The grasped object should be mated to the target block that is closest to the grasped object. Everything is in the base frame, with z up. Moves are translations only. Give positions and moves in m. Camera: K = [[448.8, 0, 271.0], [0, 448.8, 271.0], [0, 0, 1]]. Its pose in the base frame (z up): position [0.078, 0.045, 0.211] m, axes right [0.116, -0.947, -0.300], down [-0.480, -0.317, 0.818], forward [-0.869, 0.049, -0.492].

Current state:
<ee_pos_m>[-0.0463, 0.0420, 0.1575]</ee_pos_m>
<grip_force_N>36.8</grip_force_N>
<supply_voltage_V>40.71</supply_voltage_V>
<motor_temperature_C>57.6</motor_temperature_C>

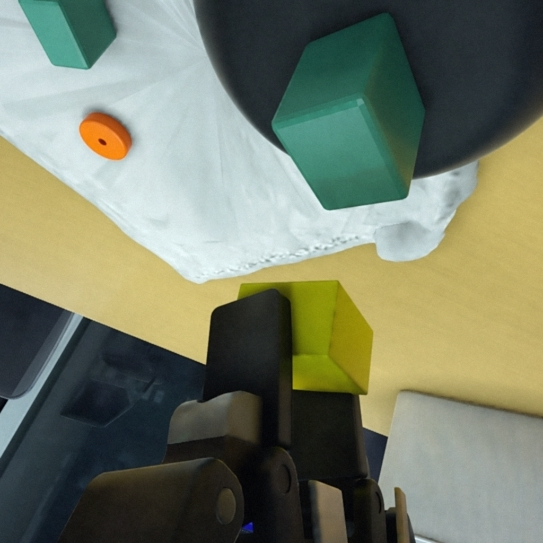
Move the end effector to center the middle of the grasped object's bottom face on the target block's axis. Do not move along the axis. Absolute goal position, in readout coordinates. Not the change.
[-0.0213, 0.0472, 0.1575]

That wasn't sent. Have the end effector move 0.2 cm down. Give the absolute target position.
[-0.0463, 0.0420, 0.1555]
